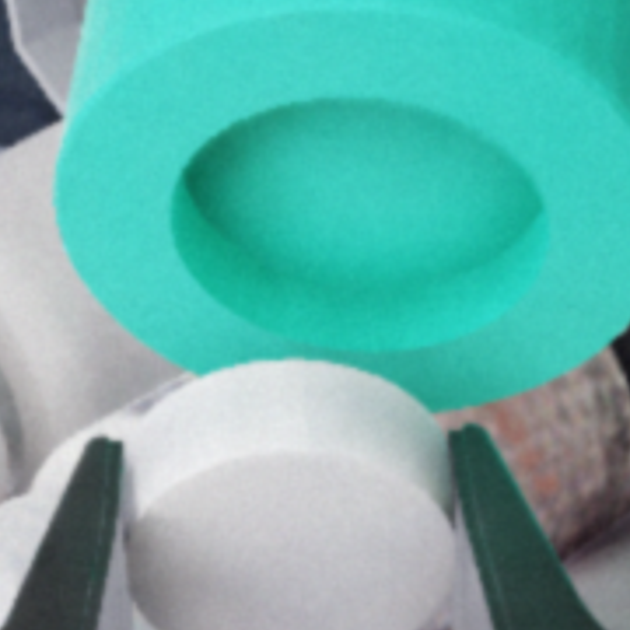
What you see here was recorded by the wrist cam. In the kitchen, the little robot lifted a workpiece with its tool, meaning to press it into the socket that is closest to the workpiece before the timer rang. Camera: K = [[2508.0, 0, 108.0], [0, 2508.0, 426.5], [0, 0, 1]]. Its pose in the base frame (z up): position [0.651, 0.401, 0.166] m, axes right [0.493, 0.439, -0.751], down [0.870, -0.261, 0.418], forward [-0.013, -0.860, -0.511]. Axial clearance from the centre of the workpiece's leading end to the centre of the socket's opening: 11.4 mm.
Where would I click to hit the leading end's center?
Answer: [284, 466]

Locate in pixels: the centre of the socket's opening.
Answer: [357, 232]

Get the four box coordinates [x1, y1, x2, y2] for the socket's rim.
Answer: [169, 98, 548, 350]

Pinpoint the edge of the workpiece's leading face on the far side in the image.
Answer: [276, 575]

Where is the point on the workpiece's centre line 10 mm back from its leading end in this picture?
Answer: [288, 559]

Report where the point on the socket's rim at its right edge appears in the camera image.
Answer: [549, 250]

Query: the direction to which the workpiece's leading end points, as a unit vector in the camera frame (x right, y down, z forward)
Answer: [0.01, -0.72, 0.70]

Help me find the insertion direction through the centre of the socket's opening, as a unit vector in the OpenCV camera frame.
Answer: [0.13, -0.80, 0.59]

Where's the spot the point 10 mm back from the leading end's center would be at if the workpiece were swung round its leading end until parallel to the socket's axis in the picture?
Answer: [273, 568]

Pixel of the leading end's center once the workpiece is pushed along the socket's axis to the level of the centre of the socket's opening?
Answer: [296, 356]

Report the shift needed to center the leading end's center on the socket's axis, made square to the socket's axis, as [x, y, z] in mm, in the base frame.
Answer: [-6.1, 15.7, 0.1]

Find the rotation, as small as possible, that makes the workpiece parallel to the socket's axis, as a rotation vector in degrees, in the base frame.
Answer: [8, -2, -6]

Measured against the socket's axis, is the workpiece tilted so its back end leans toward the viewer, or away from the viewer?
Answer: Toward

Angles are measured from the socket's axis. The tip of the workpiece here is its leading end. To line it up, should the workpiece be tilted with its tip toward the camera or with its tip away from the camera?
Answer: Tilt it 8° with its tip toward the camera.

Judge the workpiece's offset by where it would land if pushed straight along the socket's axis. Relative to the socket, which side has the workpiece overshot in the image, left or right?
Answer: Left

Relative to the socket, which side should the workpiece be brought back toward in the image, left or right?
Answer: Right

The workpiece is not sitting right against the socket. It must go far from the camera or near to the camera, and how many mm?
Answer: Near to the camera, by 16.4 mm.

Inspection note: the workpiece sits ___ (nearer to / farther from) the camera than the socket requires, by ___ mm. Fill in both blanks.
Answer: Farther from, 16.4 mm

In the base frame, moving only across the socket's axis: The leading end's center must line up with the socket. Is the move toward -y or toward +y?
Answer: +y

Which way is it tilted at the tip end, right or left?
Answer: left
